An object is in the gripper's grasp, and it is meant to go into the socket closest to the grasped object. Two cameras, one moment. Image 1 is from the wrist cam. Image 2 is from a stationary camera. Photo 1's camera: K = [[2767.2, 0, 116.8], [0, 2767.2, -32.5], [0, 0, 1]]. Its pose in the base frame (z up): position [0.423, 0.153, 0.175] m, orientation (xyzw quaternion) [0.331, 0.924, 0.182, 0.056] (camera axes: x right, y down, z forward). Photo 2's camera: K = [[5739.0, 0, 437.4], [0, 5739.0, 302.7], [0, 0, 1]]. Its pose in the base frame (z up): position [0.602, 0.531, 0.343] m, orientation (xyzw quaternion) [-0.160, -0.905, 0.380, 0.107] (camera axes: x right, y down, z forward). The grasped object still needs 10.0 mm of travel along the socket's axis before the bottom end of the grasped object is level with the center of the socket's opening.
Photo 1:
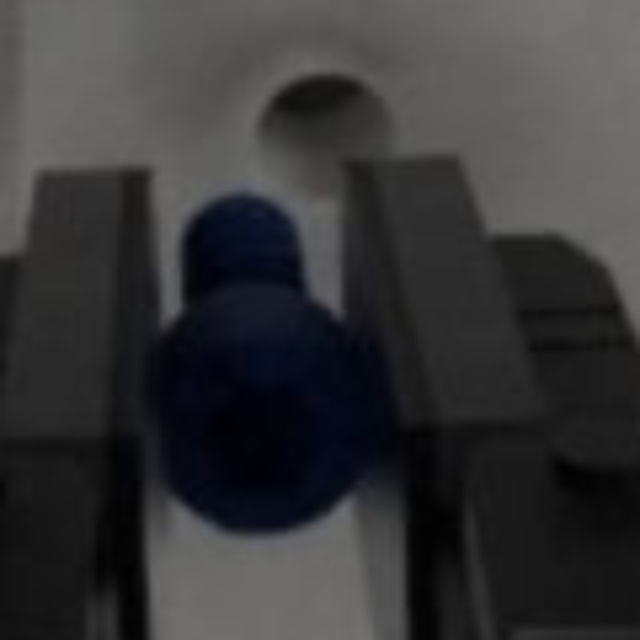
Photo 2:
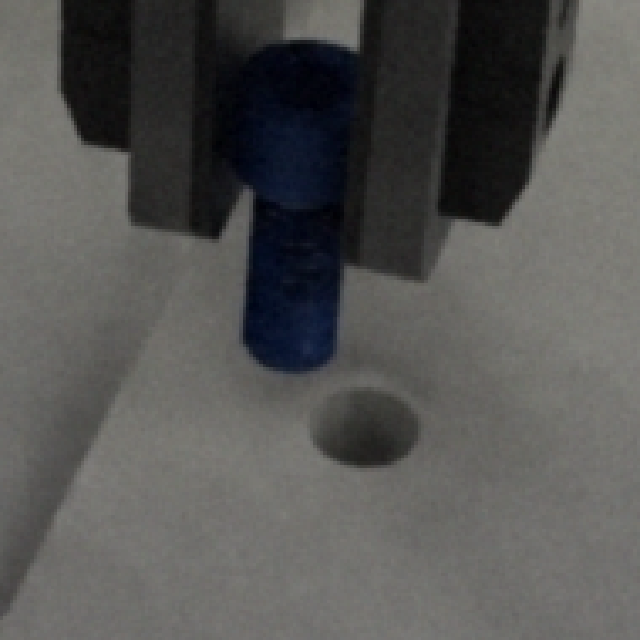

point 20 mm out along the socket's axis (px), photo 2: (379, 250)
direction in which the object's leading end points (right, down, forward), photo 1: [-0.01, -0.30, 0.96]
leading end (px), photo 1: (239, 248)
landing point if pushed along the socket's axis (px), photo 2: (281, 430)
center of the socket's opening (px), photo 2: (363, 426)
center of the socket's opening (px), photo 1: (324, 139)
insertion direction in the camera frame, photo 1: [-0.02, -0.37, 0.93]
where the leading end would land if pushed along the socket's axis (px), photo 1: (230, 179)
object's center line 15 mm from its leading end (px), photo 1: (251, 349)
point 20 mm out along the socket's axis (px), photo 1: (353, 282)
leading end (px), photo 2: (288, 343)
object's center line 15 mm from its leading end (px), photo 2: (301, 198)

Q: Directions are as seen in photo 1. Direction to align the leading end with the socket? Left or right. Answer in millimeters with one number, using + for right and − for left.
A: 7
